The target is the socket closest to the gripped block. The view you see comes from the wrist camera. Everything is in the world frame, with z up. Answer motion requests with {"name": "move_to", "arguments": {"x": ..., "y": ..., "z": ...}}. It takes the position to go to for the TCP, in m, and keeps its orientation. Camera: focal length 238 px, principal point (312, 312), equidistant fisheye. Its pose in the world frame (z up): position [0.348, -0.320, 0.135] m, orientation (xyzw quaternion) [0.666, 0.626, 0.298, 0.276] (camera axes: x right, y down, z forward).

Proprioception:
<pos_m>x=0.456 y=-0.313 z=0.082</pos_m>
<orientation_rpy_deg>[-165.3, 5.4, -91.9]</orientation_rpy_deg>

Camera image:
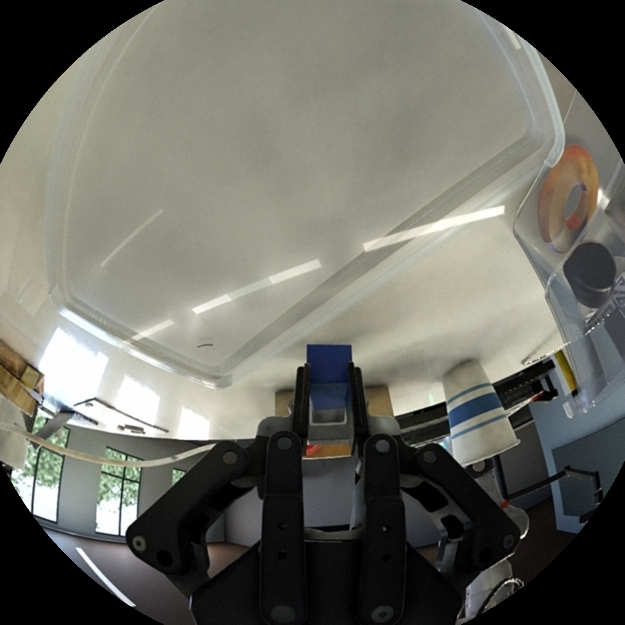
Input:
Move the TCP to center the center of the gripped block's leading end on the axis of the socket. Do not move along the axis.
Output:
{"name": "move_to", "arguments": {"x": 0.456, "y": -0.312, "z": 0.077}}
